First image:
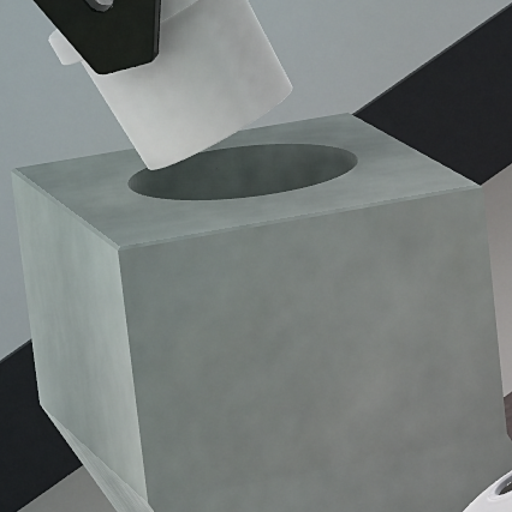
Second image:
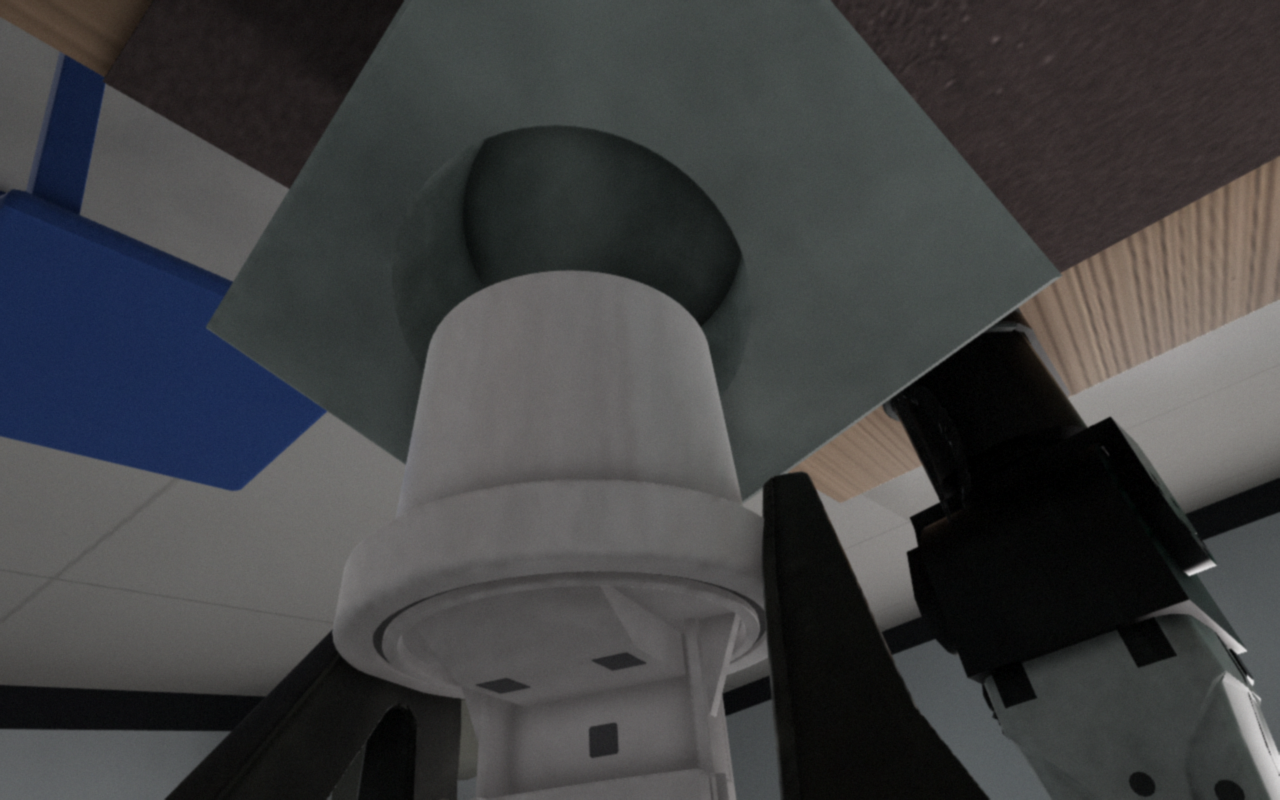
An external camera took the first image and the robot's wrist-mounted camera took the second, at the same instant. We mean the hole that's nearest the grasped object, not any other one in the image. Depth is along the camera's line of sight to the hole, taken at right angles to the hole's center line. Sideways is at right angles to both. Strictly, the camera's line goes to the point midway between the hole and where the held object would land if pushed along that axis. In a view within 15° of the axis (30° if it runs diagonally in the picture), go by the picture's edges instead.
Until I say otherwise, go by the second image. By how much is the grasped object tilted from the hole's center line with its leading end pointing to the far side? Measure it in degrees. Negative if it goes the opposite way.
-17

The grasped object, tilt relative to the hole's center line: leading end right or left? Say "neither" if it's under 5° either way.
left

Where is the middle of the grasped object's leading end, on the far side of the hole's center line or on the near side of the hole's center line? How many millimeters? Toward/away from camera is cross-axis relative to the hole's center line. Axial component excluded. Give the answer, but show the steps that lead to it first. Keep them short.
The second image: leading end at [571, 371], hole at [569, 315]
The first image: leading end at [220, 128], hole at [242, 171]
Let g be the gap along the axis, d the offset away from the second image's camera, and s the offset to the right in the second image
s ≈ 3.2 mm
In the second image it looks 7.2 mm out along the axis: 0.47 g + 0.88 d - 0.03 s = 7.2
In the first image it looks 10.6 mm out along the axis: 0.97 g + 0.18 d - 0.13 s = 10.6
Solving: g = 10.9 mm, d = 2.5 mm
=> 2.5 mm to the far side
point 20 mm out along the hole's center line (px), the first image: [233, 89]
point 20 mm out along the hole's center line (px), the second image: [541, 382]
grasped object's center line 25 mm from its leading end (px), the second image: [574, 533]
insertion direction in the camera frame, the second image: [0.09, -0.53, 0.84]
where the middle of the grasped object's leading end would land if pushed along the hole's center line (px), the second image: [583, 336]
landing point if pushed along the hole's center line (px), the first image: [225, 173]
